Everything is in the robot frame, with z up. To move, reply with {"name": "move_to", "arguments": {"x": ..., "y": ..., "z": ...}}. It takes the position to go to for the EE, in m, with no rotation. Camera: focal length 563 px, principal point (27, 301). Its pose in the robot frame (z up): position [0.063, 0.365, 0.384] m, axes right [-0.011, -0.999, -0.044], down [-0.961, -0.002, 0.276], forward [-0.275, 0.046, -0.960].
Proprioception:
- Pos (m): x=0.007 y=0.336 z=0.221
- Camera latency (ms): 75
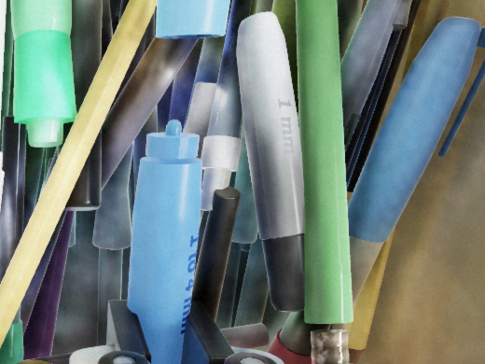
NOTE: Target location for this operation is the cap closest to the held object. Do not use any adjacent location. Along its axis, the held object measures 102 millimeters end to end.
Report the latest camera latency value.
75 ms
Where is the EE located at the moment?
x=0.007 y=0.336 z=0.221
